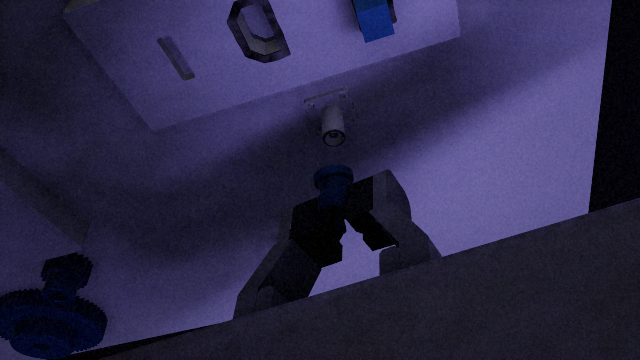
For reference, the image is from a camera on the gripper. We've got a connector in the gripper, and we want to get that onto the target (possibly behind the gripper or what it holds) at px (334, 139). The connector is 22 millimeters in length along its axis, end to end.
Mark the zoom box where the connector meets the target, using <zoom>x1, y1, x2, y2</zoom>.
<zoom>260, 90, 430, 260</zoom>
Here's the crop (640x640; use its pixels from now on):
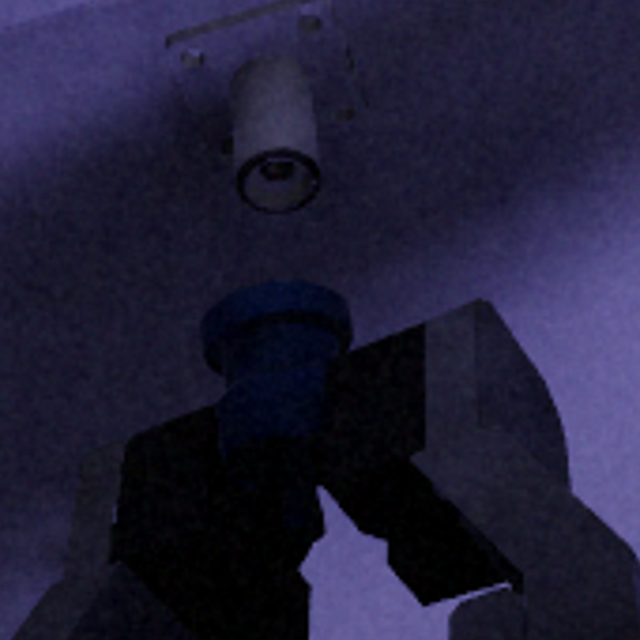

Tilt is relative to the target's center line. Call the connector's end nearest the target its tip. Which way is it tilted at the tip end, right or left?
left

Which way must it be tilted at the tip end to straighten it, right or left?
right

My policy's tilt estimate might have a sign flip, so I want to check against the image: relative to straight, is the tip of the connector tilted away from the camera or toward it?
The tip is tilted toward the camera.

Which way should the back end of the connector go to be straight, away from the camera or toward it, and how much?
Toward the camera, 13 degrees.

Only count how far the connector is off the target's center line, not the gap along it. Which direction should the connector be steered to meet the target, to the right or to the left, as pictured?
It should be steered to the right.
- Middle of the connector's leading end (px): [274, 318]
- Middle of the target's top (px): [279, 184]
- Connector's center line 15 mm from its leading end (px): [295, 465]
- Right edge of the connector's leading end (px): [349, 308]
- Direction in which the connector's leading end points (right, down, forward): [-0.11, -0.86, 0.50]
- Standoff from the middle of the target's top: 17.8 mm
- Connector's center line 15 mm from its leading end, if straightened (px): [285, 445]
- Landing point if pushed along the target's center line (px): [262, 186]
